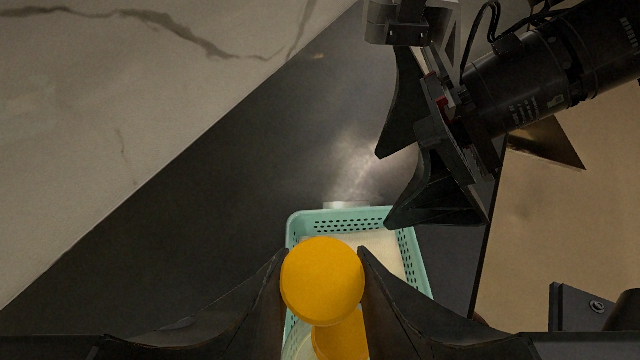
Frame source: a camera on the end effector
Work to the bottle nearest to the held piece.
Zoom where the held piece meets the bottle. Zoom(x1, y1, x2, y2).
zoom(240, 160, 440, 360)
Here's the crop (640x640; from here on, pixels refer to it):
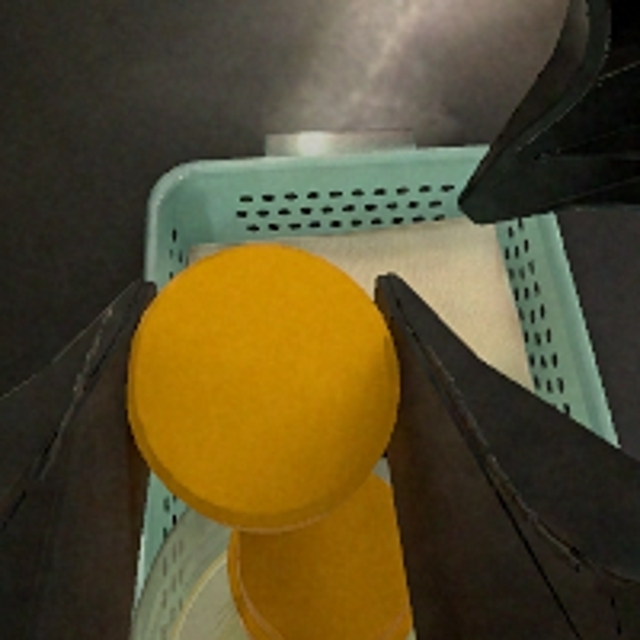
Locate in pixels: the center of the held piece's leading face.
(264, 395)
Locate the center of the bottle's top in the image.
(326, 547)
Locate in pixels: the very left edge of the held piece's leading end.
(140, 398)
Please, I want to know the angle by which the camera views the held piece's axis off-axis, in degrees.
9
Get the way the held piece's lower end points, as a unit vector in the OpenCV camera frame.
[0.03, 0.47, 0.88]
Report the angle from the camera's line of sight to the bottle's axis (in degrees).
14
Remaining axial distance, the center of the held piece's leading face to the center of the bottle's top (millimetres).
Unclear when looking along the axis: about 20 to 37 mm. A look from the side would help.
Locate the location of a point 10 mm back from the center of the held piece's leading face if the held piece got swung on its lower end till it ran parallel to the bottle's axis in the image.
(261, 363)
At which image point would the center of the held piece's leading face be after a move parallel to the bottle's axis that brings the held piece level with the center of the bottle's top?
(272, 477)
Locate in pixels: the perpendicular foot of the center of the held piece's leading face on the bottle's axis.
(329, 474)
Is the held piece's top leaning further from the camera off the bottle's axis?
no
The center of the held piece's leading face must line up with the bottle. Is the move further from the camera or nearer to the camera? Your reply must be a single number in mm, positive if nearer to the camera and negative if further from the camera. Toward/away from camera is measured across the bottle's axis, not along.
10.3
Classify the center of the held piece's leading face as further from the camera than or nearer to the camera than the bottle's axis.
further
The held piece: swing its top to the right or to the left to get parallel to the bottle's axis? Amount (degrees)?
0°
